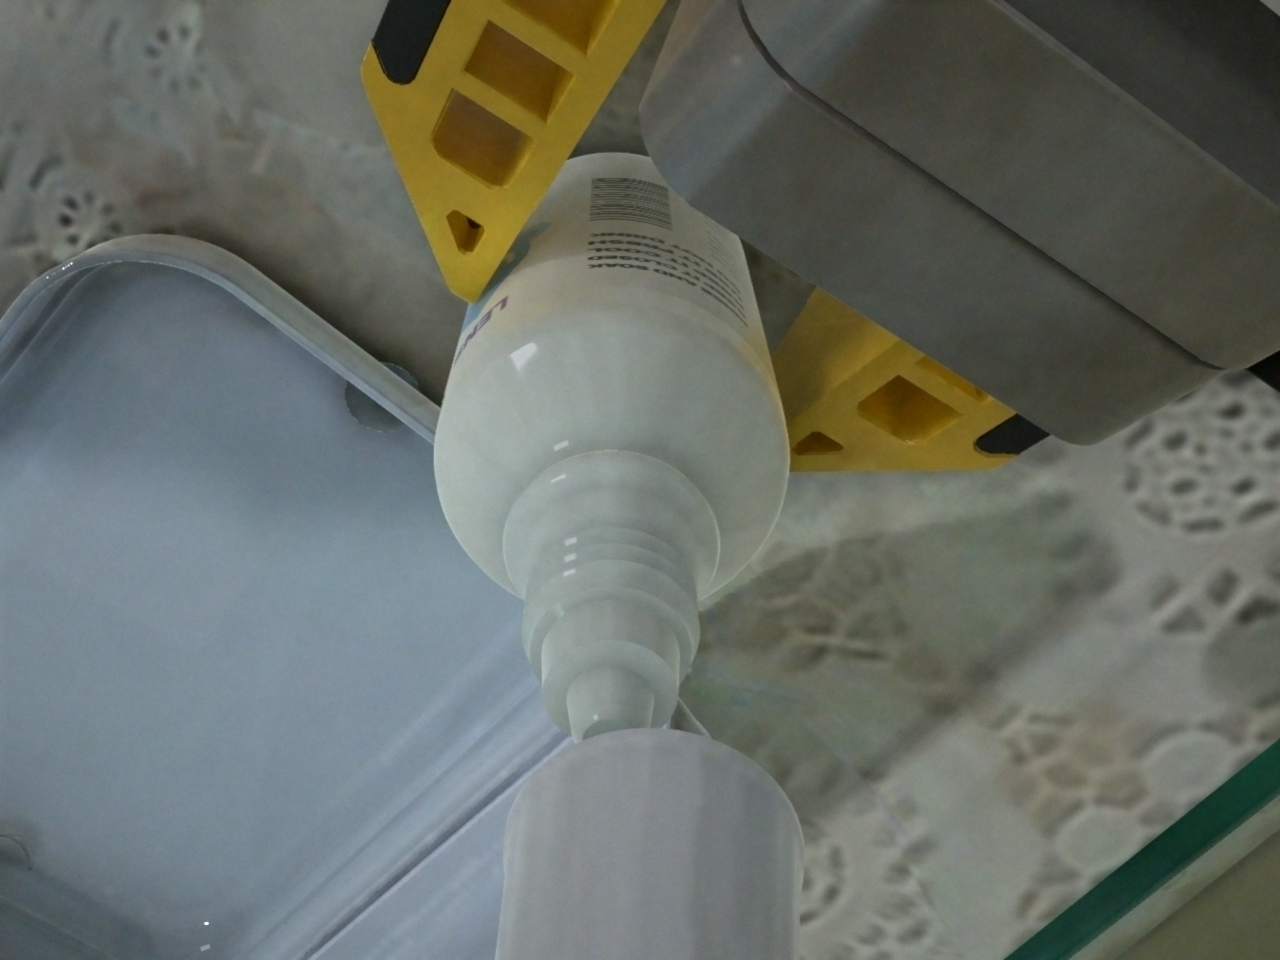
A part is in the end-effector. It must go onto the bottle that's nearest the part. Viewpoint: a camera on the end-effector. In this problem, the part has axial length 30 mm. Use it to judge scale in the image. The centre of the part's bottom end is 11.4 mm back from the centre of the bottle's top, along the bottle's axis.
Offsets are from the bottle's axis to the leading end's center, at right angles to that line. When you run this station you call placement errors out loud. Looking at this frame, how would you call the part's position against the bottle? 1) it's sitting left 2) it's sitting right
2
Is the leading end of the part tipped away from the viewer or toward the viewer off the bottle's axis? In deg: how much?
6.0° away
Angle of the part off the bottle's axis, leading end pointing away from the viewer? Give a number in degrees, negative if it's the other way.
6.0
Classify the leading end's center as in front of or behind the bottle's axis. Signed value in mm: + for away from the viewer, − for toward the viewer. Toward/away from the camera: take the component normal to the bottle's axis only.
2
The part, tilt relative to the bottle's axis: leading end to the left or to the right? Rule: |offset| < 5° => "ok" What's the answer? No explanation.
ok
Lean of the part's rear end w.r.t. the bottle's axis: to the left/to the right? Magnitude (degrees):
3.1° left
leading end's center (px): (653, 849)
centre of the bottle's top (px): (609, 740)
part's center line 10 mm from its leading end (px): (648, 936)
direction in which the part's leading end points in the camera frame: [0.05, -0.39, 0.92]
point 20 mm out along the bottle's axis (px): (605, 914)
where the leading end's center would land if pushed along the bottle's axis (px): (652, 757)
